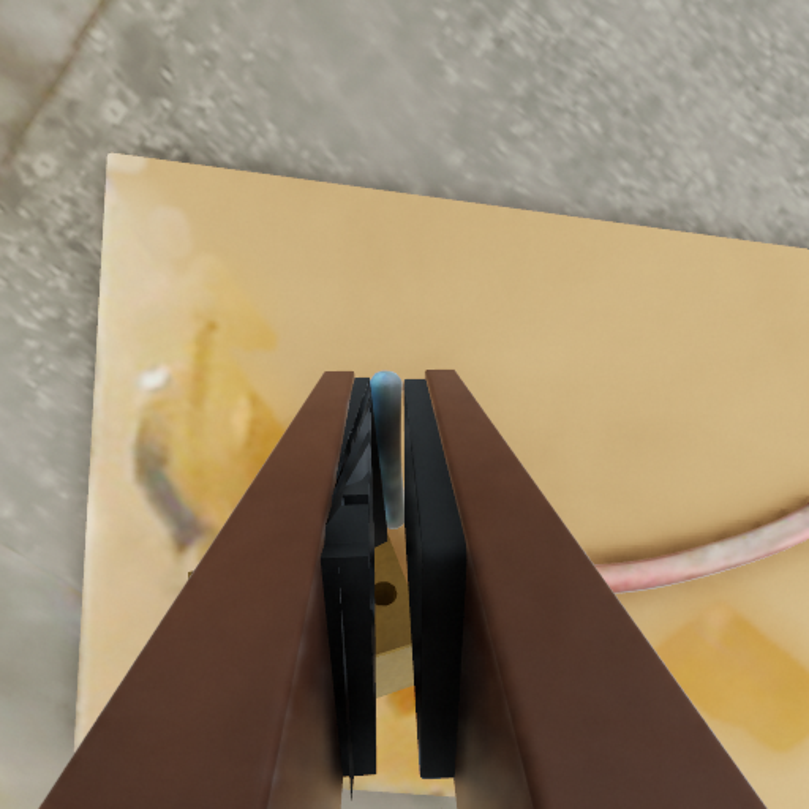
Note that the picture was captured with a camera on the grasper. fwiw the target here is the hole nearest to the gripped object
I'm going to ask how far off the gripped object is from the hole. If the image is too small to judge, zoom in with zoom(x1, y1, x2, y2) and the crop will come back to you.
zoom(270, 340, 600, 670)
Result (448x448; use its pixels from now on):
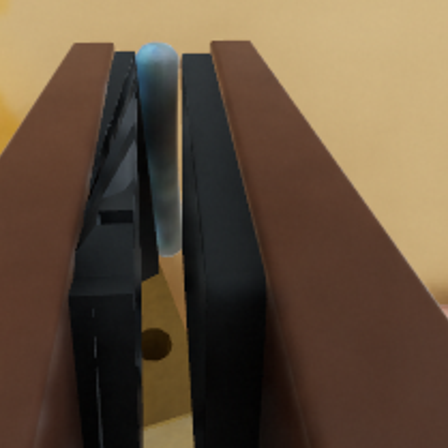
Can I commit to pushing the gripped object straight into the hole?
No. Tilt the gripped object's rear end 8° right and 4° closer to the camera, pivoting on its leading end. Move the gripped object 1.8 mm farther from the camera. Then guide it straight in.
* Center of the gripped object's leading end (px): (167, 249)
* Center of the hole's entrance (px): (153, 344)
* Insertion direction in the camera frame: [-0.10, 0.80, 0.59]
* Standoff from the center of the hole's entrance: 25.3 mm
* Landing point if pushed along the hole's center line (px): (152, 355)
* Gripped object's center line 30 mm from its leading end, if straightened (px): (193, 59)
